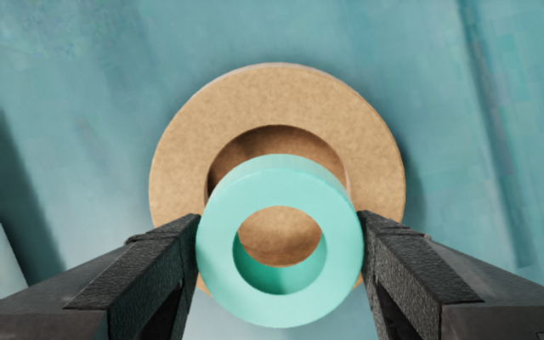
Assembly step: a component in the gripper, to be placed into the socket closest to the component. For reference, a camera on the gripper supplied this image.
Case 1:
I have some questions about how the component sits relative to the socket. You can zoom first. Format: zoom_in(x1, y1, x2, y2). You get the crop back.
zoom_in(130, 70, 390, 330)
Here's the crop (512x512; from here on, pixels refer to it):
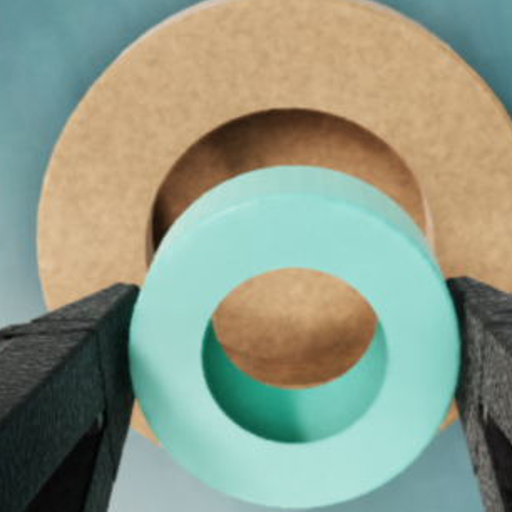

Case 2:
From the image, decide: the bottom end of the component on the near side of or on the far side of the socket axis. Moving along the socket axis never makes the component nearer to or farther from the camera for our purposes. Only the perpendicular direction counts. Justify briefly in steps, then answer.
Leading end at [294, 311], socket at [289, 250]
Gap along the axis ≈ 22.5 mm
Pushed straight in, it lands at [292, 264]
Its miss has a component of 13.7 px to the far side
Scale that way ≈ 5.95 px/mm
Offset = 13.7 / 5.95 = 2.3 mm
So: far side

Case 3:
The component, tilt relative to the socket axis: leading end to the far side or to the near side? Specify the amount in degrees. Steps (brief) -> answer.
If it were straight, the component would be seen about 20° from end-on
It's seen about 18° from end-on
Its tail end leans 20 - 18 = 2° to the near side, so its leading end points to the far side
So: 2 deg to the far side

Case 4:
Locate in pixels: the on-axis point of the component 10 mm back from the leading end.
[294, 334]

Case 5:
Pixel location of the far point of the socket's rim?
[295, 385]

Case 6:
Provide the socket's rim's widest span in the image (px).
289

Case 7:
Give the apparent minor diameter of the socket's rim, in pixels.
276

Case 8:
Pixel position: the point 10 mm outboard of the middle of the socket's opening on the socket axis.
[290, 269]

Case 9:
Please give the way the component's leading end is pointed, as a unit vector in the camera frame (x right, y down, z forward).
[0.01, -0.22, 0.97]

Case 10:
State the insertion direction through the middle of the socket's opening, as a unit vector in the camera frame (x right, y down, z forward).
[0.00, -0.25, 0.97]

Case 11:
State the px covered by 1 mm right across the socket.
6.2

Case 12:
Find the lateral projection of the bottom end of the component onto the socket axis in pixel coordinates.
[291, 295]

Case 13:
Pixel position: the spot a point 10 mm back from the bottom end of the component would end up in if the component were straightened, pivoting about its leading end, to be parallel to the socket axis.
[295, 335]
